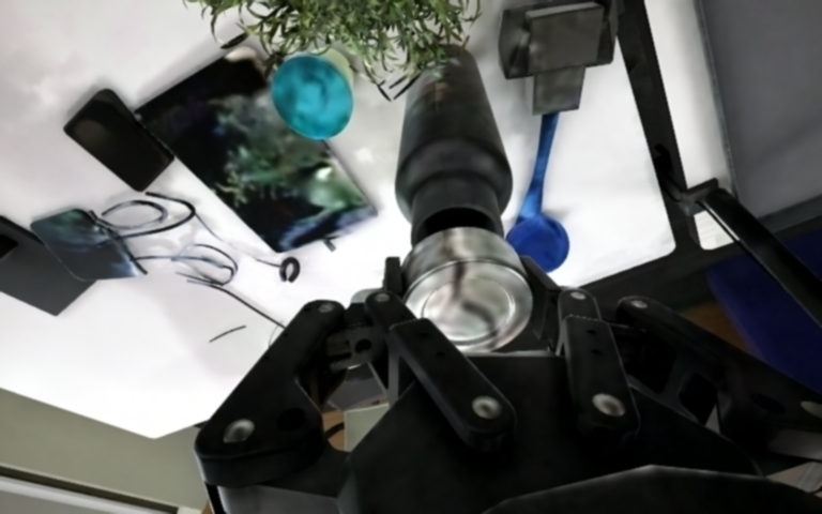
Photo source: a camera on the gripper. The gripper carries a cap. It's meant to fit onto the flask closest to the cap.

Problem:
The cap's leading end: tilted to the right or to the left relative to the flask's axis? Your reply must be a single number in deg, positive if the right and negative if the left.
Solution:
-6
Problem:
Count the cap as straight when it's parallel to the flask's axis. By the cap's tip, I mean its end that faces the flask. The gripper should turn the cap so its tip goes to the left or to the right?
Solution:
So the tip goes to the right.
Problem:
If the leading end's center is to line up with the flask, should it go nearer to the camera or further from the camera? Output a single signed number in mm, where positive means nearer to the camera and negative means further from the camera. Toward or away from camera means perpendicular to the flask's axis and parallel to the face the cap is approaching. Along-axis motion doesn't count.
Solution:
-0.2
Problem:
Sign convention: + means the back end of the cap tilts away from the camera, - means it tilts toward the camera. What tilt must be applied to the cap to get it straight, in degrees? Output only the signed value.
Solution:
+7
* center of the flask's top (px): [456, 241]
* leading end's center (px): [458, 278]
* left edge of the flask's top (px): [410, 245]
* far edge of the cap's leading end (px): [463, 320]
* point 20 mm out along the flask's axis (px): [459, 268]
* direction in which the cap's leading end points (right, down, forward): [-0.05, -0.58, 0.81]
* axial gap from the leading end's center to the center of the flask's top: 26.8 mm
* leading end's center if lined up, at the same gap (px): [460, 278]
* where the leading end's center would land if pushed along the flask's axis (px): [455, 240]
